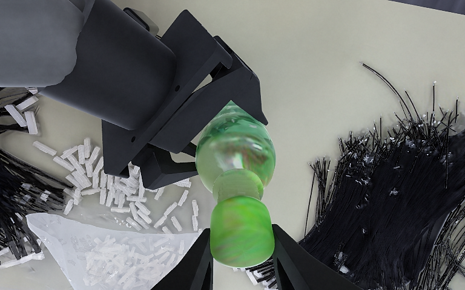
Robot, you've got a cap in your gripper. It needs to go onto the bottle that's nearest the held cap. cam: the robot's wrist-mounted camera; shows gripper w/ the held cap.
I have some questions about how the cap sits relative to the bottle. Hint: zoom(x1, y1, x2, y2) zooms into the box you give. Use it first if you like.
zoom(200, 170, 310, 280)
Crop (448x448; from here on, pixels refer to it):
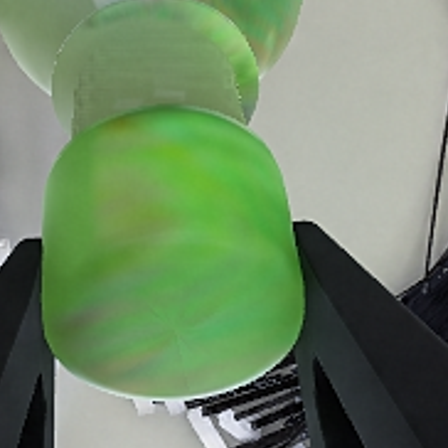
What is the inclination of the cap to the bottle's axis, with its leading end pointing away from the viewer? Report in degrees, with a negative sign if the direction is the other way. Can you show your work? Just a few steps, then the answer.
If it were straight, the cap would be seen about 41° from end-on
It's seen about 49° from end-on
Its rear end leans 49 - 41 = 8° away from the viewer, so its leading end points toward the viewer
Answer: -8
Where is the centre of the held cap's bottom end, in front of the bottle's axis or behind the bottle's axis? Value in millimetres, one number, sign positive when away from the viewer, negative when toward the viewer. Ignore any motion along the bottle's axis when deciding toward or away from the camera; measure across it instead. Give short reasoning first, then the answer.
Leading end at [163, 190], bottle at [161, 165]
Gap along the axis ≈ 5.6 mm
Pushed straight on, it lands at [161, 161]
Its miss has a component of 4.4 px toward the viewer
Scale that way ≈ 6.08 px/mm
Offset = 4.4 / 6.08 = 0.7 mm
Answer: -0.7
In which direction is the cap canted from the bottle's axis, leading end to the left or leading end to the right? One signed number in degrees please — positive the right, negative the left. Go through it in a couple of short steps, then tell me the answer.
Leading end at [163, 190]
10 mm back along its center line: [168, 257]
If it were straight, that would be at [166, 250]
The difference has a component of 1.4 px to the right
At about 8.56 px/mm, that's 1.4 / 8.56 = 0.2 mm
Its rear end leans asin(0.2 / 10) = 1° that way, so its leading end points to the left
Answer: -1
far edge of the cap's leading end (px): [167, 268]
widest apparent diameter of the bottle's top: 183 px
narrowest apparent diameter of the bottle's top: 146 px
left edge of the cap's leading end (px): [44, 199]
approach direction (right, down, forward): [-0.01, -0.40, 0.92]
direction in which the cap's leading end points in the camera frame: [-0.04, -0.51, 0.86]
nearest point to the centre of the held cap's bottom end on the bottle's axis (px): [163, 195]
